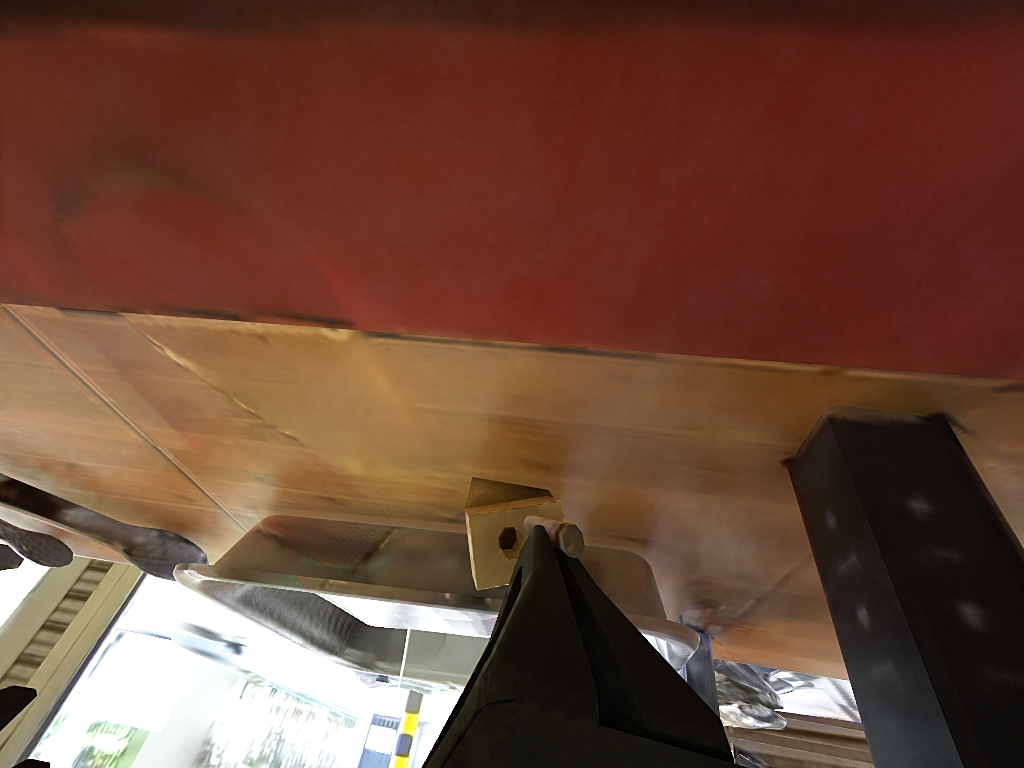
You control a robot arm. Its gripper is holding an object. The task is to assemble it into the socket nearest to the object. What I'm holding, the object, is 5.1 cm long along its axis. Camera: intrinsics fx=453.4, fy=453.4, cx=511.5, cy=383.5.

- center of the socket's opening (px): [511, 543]
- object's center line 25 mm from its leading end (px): [549, 533]
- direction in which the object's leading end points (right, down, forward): [-0.22, 0.22, 0.95]
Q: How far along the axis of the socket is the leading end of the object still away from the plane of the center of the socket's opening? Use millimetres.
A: Can't tell exactly from nearly end-on: about 20 to 43 mm. A look from the side would settle it.
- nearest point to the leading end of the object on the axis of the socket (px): [526, 560]
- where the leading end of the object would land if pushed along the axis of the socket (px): [515, 515]
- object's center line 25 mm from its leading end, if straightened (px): [544, 538]
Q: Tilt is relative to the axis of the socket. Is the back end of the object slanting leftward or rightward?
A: It slants rightward.
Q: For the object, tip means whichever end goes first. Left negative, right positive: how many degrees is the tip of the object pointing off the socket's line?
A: -3.5°
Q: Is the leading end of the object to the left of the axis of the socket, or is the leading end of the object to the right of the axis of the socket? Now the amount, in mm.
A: 2 mm right
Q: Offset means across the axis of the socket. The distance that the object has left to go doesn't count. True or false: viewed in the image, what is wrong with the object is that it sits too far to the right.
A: True
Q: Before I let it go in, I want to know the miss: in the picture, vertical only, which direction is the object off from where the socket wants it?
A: Up
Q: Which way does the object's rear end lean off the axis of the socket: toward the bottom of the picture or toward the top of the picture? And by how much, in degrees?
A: 3.8° up
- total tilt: 5.2°
